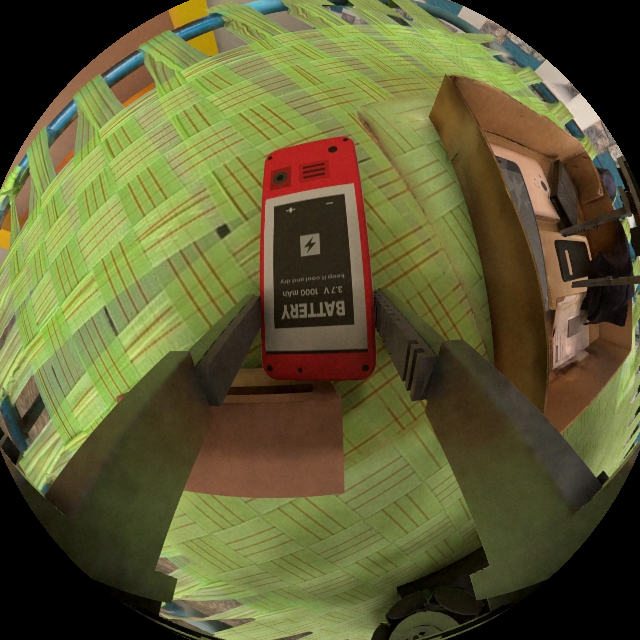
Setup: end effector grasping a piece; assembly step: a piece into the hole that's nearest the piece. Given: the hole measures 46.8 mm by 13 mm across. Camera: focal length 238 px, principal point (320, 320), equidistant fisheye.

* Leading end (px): (319, 378)
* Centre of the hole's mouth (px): (256, 390)
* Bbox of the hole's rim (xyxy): [198, 383, 313, 394]
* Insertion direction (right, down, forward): [0.06, 1.00, -0.01]
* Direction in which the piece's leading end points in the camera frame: [0.04, 1.00, -0.06]
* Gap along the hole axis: 4 mm
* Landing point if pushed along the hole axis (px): (320, 387)
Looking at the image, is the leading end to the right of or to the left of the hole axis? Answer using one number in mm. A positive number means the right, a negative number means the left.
26
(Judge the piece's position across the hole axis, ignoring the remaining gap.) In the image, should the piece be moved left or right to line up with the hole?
Left
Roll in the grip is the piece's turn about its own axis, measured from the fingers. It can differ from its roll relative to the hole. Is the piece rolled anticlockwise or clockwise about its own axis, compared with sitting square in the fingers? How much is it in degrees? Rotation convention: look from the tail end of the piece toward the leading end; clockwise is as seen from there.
14 degrees clockwise
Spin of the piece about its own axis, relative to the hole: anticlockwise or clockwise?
Clockwise
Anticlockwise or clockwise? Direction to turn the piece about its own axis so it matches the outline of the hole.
Anticlockwise
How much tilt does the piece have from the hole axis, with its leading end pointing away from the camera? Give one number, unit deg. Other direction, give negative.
-3
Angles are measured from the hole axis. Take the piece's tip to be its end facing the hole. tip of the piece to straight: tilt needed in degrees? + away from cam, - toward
+3°
